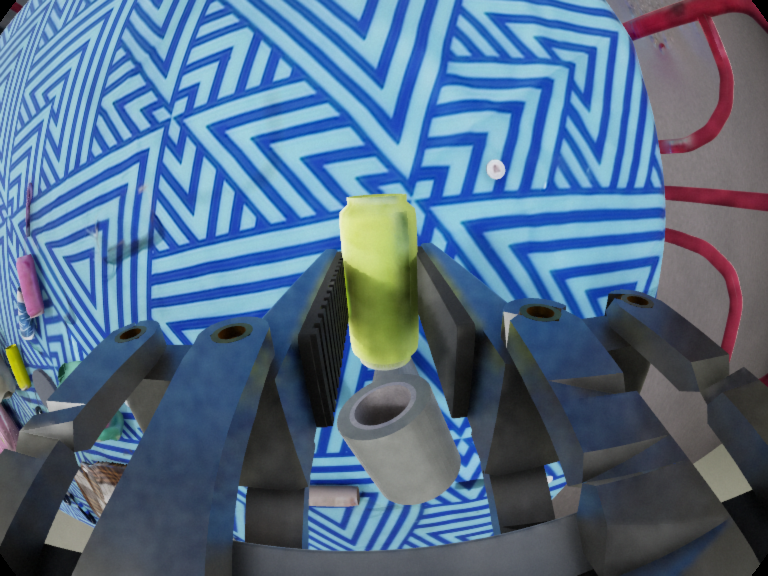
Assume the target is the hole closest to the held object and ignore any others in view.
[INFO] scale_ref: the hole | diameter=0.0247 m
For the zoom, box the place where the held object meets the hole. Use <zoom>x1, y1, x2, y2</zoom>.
<zoom>200, 190, 570, 560</zoom>
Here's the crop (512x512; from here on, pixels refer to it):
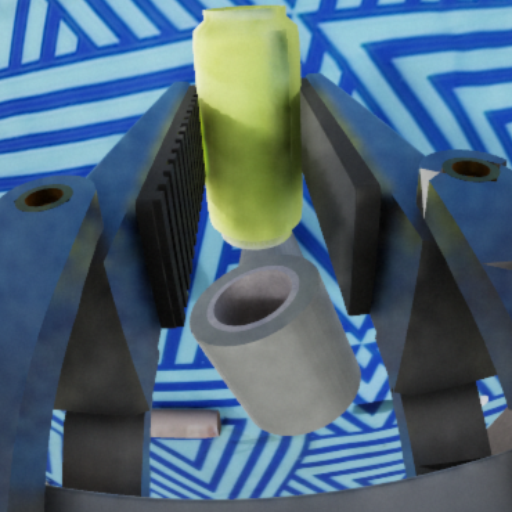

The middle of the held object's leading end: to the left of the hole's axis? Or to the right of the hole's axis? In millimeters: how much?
9.4 mm right

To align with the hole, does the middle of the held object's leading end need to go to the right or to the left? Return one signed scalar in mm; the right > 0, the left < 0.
-9.4

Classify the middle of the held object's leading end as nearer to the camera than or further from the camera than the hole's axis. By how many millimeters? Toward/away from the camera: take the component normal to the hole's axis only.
5.7 mm nearer

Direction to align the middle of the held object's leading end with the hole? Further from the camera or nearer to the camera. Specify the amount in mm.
5.7 mm further

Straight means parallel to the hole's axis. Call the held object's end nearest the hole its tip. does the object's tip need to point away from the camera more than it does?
no

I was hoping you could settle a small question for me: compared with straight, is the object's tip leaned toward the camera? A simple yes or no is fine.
No

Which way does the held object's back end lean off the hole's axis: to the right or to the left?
Right

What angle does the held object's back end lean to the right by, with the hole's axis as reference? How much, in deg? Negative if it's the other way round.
18.3

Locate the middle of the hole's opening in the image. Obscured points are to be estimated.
[252, 296]

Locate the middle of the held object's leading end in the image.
[256, 230]

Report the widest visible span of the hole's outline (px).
84

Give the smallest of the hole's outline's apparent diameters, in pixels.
46

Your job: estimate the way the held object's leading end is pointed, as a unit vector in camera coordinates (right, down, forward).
[0.05, 0.94, 0.33]

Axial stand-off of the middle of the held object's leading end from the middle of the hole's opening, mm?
21.5 mm

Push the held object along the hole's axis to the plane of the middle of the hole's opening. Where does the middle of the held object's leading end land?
[286, 291]

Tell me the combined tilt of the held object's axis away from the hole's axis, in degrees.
20.2
